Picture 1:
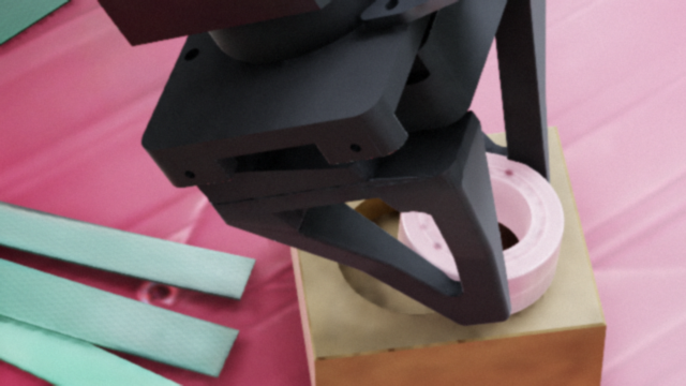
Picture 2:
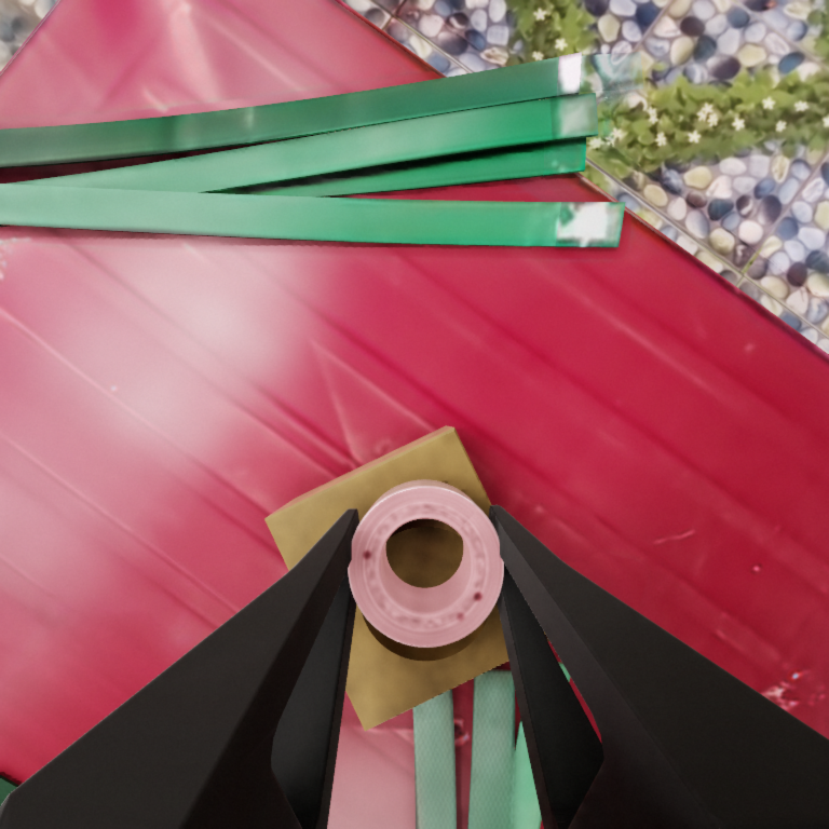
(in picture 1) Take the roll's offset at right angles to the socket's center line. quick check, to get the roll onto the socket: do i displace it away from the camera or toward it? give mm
away from the camera, 3.8 mm
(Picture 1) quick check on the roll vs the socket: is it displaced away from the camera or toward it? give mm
toward the camera, 3.8 mm
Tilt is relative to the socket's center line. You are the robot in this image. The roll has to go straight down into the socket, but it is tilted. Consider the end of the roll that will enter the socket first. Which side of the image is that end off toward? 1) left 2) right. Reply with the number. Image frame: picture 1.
1
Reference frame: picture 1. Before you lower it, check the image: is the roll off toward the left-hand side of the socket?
No
